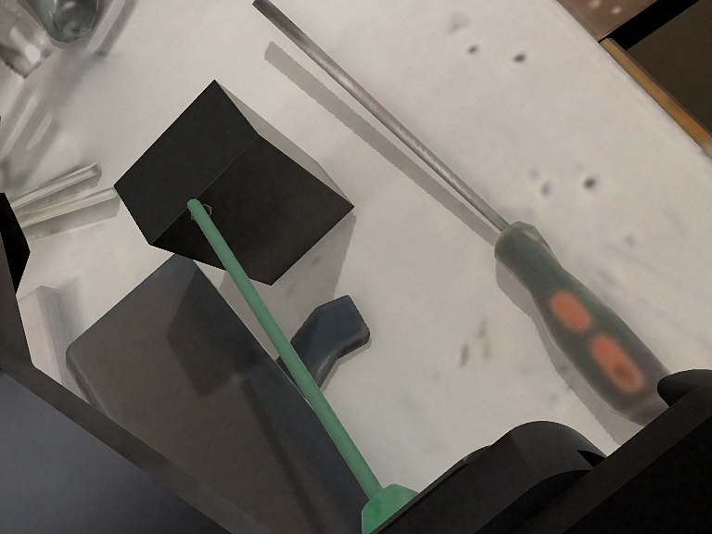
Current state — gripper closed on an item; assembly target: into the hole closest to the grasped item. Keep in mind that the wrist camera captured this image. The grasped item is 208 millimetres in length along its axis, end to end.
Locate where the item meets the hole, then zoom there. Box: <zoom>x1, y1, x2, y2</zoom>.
<zoom>150, 160, 250, 260</zoom>
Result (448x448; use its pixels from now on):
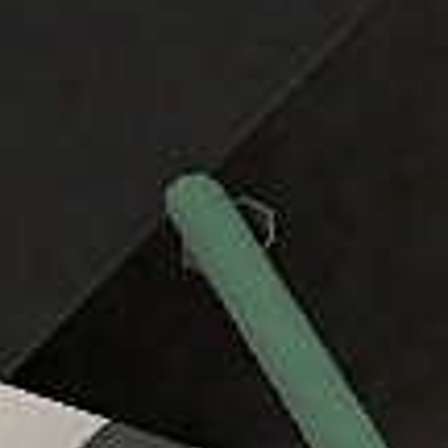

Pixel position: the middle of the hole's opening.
[230, 237]

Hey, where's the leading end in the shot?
[194, 197]

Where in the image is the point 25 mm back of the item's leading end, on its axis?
[314, 390]

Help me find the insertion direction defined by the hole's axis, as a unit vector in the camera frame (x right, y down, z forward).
[-0.57, -0.72, 0.41]

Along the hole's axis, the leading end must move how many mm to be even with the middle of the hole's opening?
2.1 mm

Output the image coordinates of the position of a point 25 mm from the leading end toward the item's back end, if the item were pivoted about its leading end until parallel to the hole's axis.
[342, 418]

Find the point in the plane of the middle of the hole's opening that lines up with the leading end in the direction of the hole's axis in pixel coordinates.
[182, 179]

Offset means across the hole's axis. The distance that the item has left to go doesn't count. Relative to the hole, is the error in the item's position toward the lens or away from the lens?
Toward the lens

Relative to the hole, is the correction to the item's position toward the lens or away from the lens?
Away from the lens

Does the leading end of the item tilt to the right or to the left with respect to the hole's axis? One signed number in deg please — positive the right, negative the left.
1.3

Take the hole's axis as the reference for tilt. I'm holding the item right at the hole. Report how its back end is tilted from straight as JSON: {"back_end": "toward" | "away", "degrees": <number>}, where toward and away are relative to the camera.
{"back_end": "toward", "degrees": 10.6}

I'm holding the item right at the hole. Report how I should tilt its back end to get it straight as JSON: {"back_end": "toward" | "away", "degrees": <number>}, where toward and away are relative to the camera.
{"back_end": "away", "degrees": 10.6}

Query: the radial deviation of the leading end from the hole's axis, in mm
9.8 mm

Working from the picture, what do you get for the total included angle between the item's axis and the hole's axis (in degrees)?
10.7°
